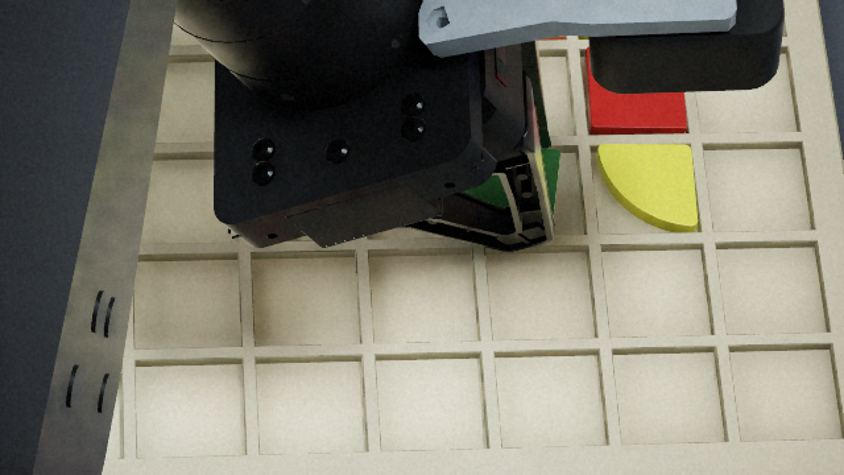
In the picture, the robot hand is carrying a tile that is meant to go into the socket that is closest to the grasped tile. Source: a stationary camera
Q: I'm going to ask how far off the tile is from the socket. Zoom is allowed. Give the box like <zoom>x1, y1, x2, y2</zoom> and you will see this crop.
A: <zoom>370, 50, 680, 360</zoom>
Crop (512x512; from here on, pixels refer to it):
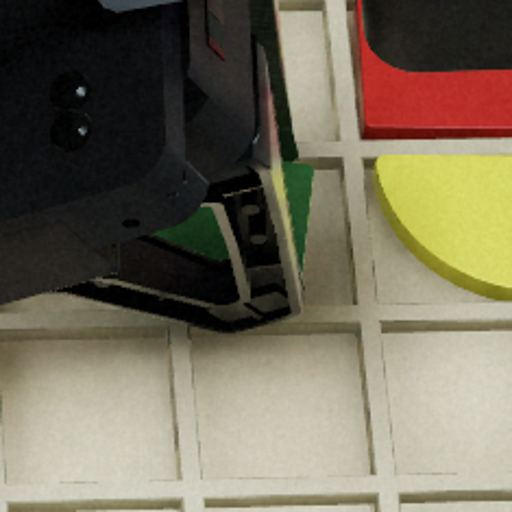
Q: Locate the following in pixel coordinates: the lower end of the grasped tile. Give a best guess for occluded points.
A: [223, 239]
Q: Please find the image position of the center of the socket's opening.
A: [265, 232]
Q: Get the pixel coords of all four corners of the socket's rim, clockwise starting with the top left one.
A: [174, 160], [342, 157], [357, 304], [187, 308]
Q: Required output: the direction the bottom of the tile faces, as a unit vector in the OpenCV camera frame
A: [-0.04, 0.48, 0.87]
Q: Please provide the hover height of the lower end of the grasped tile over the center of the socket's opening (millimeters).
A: 5 mm
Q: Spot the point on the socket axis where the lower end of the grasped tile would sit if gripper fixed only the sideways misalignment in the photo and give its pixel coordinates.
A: [268, 215]
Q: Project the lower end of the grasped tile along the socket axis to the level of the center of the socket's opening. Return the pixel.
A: [220, 257]
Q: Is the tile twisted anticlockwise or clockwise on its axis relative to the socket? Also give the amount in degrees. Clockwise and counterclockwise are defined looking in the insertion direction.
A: Clockwise, 11 deg
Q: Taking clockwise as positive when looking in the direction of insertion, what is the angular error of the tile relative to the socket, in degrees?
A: 11°
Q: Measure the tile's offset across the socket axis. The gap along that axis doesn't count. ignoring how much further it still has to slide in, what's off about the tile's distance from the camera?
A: it's too close
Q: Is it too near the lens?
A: Yes
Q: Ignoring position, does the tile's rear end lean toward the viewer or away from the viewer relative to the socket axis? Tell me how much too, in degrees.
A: Toward, 1 deg
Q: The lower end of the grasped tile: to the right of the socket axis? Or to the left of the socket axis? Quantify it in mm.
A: Left, 6 mm
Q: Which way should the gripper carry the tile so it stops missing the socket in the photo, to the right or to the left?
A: It should carry it to the right.
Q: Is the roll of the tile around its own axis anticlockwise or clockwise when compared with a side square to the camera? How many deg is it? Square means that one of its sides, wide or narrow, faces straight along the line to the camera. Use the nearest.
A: 0 deg
